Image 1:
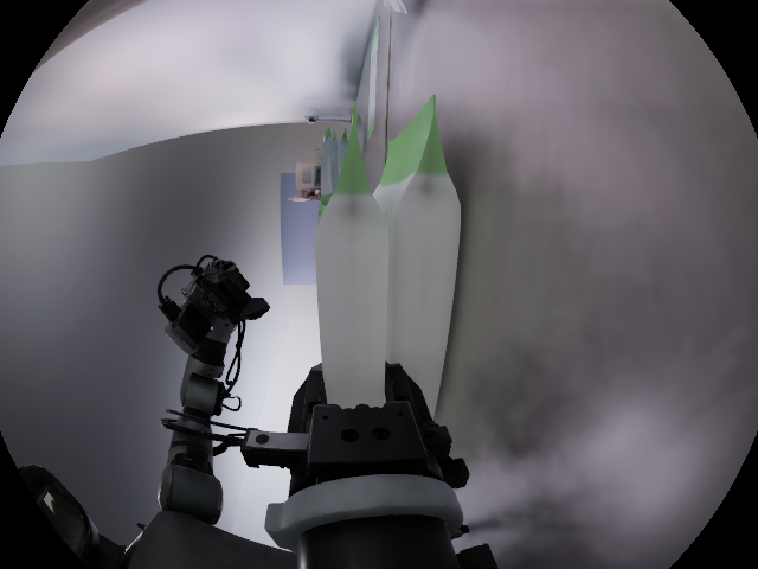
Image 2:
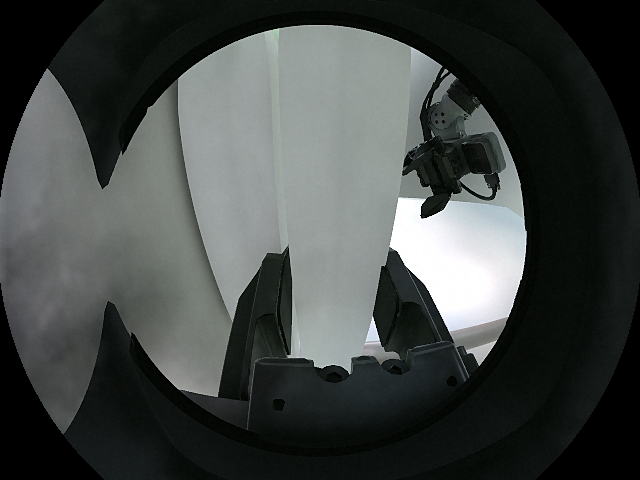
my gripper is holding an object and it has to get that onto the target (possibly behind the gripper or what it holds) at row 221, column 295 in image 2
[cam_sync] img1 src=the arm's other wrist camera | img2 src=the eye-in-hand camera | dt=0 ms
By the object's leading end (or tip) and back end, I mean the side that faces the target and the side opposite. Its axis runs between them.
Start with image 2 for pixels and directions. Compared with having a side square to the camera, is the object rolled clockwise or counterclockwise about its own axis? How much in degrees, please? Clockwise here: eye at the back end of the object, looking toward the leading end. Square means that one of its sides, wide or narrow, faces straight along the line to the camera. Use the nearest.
Counterclockwise, 26°
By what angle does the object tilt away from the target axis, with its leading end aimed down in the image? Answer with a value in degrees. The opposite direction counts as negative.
+1
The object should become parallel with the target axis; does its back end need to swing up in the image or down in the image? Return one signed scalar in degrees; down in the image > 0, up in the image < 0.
+1
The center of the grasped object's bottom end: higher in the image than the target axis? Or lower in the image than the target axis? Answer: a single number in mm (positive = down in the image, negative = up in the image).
-6.8
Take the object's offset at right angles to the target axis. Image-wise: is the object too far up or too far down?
Too far up
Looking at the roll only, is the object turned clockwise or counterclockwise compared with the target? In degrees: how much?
Counterclockwise, 1°
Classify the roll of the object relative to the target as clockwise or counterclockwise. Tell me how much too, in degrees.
Counterclockwise, 1°
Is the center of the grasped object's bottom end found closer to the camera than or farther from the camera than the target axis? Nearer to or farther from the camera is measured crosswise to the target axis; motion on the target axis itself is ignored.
Closer
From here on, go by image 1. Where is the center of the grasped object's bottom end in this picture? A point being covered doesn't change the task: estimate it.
(372, 344)
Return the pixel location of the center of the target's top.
(375, 319)
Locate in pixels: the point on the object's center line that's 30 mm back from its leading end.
(333, 345)
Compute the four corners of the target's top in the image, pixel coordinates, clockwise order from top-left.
(369, 199), (397, 201), (382, 461), (365, 367)
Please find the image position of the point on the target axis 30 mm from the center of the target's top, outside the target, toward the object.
(336, 320)
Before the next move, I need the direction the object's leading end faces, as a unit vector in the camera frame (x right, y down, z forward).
[0.99, -0.01, 0.12]
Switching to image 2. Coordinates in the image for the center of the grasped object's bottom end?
(298, 211)
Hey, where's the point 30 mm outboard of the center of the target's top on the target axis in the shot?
(338, 221)
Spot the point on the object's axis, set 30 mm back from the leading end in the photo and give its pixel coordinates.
(347, 210)
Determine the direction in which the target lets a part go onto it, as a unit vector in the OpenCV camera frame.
[-1.00, 0.01, -0.03]
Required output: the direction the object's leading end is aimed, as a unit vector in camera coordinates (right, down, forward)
[-1.00, 0.02, -0.04]
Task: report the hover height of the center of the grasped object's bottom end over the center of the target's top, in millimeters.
3.2 mm
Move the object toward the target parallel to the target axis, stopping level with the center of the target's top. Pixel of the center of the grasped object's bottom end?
(293, 211)
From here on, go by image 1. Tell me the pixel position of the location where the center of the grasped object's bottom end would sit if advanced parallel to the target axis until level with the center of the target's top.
(376, 344)
